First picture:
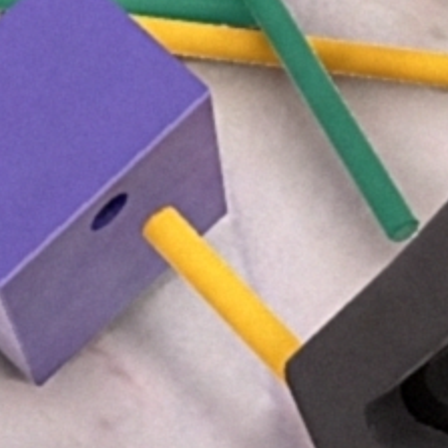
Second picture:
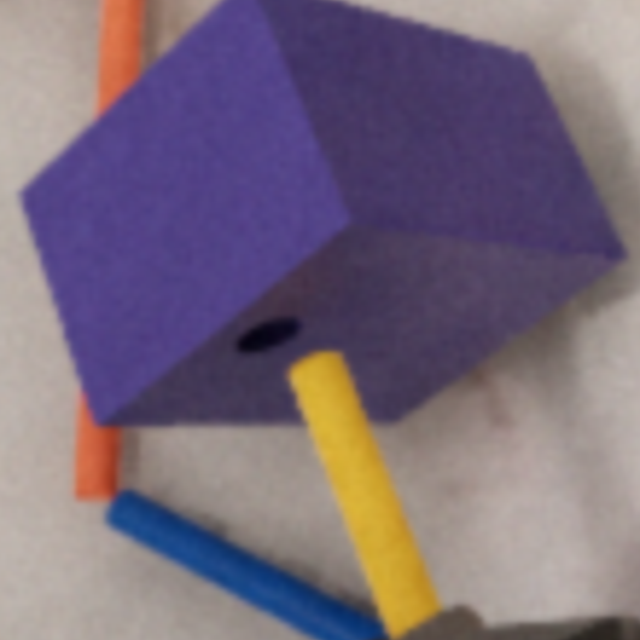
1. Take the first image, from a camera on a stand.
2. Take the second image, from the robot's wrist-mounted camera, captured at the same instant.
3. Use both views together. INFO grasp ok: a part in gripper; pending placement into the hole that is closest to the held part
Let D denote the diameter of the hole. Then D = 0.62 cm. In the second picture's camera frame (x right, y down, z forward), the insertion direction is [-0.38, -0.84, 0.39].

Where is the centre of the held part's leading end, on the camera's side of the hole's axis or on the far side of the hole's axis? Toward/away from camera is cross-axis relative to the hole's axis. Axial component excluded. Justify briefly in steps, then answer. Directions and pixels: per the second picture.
The second picture: leading end at (313, 361), hole at (269, 335)
The first picture: leading end at (155, 219), hole at (109, 211)
Let g be the gap along the axis, d the offset away from the second picture's camera, and s the offset to the right in the second picture
s ≈ 2.7 mm
In the second picture it looks 3.5 mm out along the axis: 0.93 g + 0.38 d = 3.5
In the first picture it looks -3.2 mm across the axis (down is positive): 0.77 d - 0.64 s = -3.2
Solving: g = 4.5 mm, d = -1.9 mm
So: Camera's side

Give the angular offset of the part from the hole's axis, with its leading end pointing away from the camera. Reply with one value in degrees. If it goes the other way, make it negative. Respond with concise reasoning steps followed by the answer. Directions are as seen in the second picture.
If it were straight, the part would be seen about 69° from end-on
It's seen about 73° from end-on
Its rear end leans 73 - 69 = 4° away from the camera, so its leading end points towards the camera
So: -4

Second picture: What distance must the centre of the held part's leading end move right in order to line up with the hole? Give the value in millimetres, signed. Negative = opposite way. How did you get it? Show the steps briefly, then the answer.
Leading end at (313, 361), hole at (269, 335)
Gap along the axis ≈ 4.5 mm
Pushed straight in, it lands at (296, 316)
Its miss has a component of 31.7 px right
Scale that way ≈ 11.55 px/mm
Offset = 31.7 / 11.55 = 2.7 mm
So: -2.7
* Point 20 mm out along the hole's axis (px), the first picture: (226, 323)
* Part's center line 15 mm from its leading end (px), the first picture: (240, 308)
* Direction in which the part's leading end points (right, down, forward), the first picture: [-0.64, -0.72, 0.27]
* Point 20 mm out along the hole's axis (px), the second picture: (348, 541)
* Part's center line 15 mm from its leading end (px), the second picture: (376, 521)
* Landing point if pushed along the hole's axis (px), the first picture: (129, 194)
